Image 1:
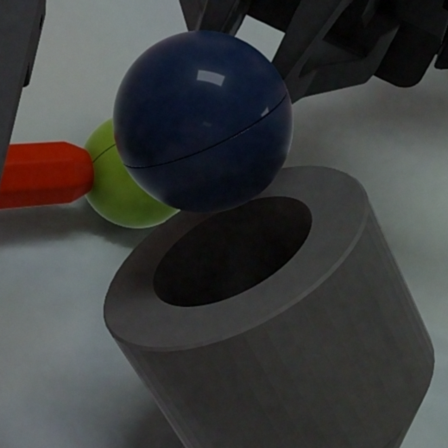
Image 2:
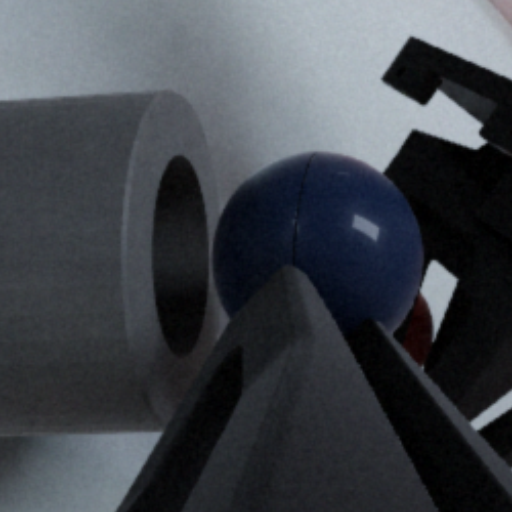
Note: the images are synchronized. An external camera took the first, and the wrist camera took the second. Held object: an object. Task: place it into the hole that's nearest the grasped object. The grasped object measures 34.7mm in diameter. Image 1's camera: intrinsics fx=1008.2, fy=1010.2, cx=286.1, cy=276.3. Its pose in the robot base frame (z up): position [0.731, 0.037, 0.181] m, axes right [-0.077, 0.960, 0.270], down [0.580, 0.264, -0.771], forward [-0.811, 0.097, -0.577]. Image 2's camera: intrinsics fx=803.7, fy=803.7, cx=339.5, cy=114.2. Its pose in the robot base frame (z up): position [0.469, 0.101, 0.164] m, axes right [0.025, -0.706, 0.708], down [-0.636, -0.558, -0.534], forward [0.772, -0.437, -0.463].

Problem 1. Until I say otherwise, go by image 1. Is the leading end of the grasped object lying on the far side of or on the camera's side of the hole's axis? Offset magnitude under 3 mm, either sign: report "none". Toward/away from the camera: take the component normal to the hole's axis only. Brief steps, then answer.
Image 1: leading end at (239, 200), hole at (231, 248)
Image 2: leading end at (217, 252), hole at (183, 254)
Let g be the gap along the axis, d the offset away from image 1's camera, and s the offset to the right in image 1
s ≈ 5.9 mm
In image 1 it looks 7.7 mm out along the axis: 0.89 g + 0.46 d - 0.01 s = 7.7
In image 2 it looks -0.1 mm across the axis (down is positive): 0.94 d - 0.35 s = -0.1
Solving: g = 7.6 mm, d = 2.1 mm
Answer: none
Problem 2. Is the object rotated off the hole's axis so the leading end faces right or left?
Left
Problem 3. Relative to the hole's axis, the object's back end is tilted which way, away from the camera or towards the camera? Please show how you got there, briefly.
If it were straight, the object would be seen about 64° from end-on
It's seen about 71° from end-on
Its back end leans 71 - 64 = 7° away from the camera, so its leading end points towards the camera
Answer: Away
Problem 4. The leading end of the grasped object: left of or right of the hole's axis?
Right
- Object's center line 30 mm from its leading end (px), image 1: (176, 63)
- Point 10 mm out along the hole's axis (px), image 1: (209, 209)
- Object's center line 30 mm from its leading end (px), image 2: (393, 258)
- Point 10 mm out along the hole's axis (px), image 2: (239, 251)
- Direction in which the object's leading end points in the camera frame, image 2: [-0.98, 0.00, 0.18]
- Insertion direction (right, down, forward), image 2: [-0.99, 0.06, 0.08]
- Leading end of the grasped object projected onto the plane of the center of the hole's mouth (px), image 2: (173, 254)
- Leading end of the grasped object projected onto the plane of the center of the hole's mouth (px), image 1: (254, 230)
